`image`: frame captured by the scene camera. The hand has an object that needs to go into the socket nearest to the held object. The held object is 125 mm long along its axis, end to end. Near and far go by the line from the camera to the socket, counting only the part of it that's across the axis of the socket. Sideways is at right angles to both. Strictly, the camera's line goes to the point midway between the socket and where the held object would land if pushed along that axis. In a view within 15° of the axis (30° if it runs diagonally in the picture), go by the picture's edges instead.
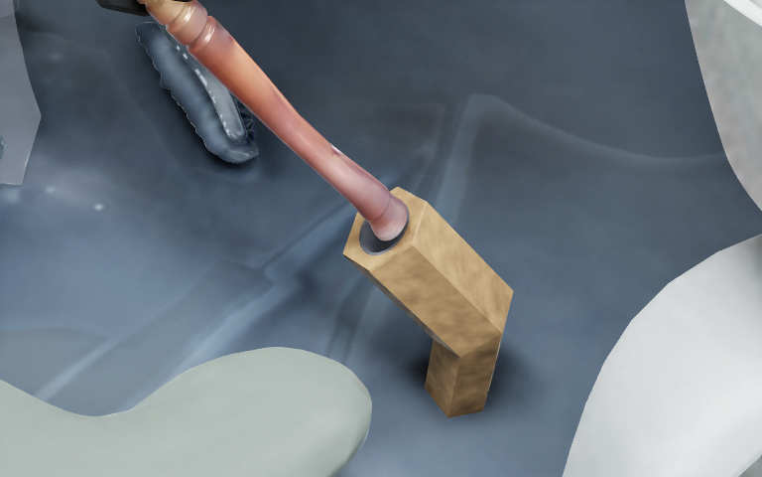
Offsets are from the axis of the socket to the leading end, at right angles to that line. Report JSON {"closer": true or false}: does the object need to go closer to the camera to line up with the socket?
{"closer": false}
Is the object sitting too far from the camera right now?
No
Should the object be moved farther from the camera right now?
Yes
